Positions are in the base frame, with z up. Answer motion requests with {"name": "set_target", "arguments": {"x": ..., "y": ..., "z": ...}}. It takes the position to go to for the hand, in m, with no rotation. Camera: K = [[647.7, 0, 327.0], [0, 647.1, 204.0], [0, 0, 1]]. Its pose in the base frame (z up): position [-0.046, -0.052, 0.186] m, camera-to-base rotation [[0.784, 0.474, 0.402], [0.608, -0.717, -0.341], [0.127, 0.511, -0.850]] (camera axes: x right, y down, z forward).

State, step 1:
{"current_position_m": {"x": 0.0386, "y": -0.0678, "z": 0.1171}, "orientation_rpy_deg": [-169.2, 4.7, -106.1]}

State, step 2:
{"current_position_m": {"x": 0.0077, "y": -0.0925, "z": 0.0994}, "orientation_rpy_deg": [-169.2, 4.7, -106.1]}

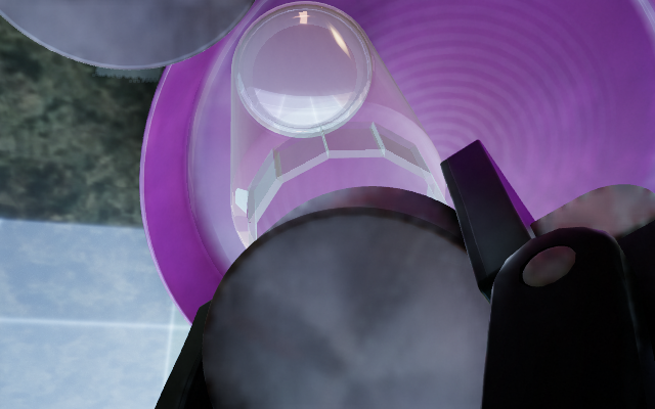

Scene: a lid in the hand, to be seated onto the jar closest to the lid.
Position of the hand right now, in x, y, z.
{"x": 0.0077, "y": -0.0925, "z": 0.0994}

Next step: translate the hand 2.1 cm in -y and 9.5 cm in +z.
{"name": "set_target", "arguments": {"x": 0.0077, "y": -0.1135, "z": 0.1944}}

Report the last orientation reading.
[-169.2, 4.7, -106.1]
